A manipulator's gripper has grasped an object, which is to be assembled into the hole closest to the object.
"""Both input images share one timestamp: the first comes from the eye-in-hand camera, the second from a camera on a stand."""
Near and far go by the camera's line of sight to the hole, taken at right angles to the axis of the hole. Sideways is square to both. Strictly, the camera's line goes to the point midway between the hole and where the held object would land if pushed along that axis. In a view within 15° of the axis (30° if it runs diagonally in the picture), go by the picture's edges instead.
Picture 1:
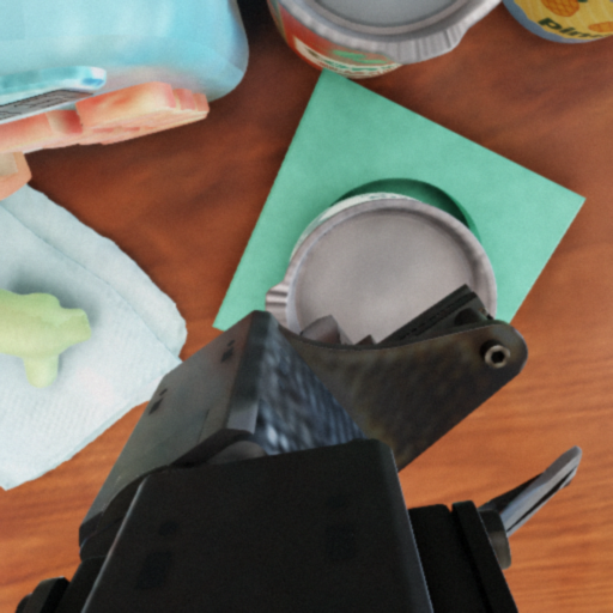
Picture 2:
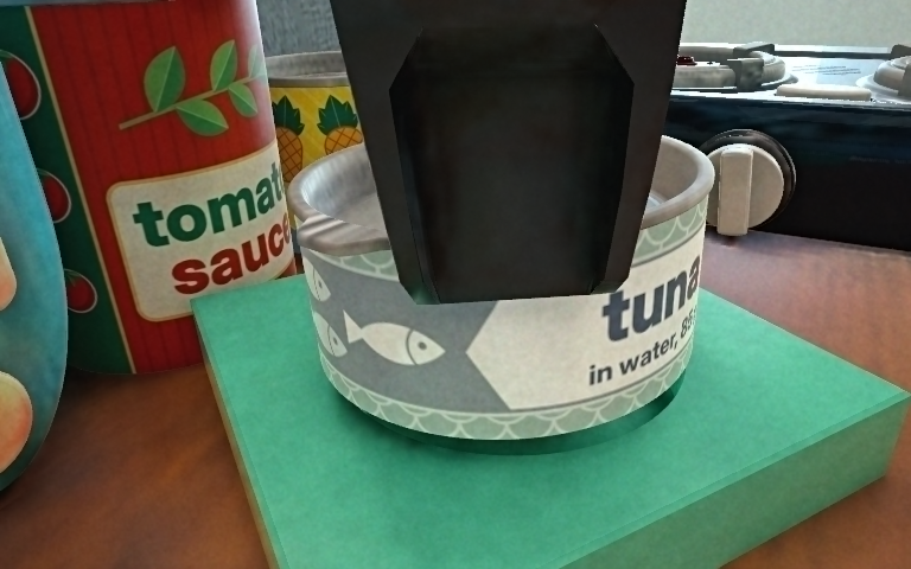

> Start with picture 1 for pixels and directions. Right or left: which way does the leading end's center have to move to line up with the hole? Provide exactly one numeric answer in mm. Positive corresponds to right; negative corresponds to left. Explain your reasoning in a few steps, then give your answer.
Leading end at (377, 285), hole at (392, 270)
Gap along the axis ≈ 7.5 mm
Pushed straight in, it lands at (374, 279)
Its miss has a component of 19.9 px left
Scale that way ≈ 2.72 px/mm
Offset = 19.9 / 2.72 = 7.3 mm
Answer: 7.3
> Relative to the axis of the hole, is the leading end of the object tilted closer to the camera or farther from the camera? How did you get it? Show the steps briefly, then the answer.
If it were straight, the object would be seen about 18° from end-on
It's seen about 16° from end-on
Its tail end leans 18 - 16 = 2° closer to the camera, so its leading end points farther from the camera
Answer: Farther
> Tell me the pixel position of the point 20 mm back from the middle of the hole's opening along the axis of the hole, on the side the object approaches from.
(401, 286)
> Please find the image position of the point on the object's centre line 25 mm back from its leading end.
(386, 304)
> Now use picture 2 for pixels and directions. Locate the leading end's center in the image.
(501, 325)
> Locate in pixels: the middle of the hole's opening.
(506, 340)
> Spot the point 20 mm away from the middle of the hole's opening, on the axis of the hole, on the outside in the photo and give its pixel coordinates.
(507, 246)
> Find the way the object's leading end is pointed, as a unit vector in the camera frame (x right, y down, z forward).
[0.07, 0.90, 0.43]
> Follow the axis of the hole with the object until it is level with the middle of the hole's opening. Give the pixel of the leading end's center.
(501, 360)
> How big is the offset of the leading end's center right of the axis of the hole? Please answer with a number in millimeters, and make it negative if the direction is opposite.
-0.9
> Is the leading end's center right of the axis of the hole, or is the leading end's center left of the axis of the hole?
Left
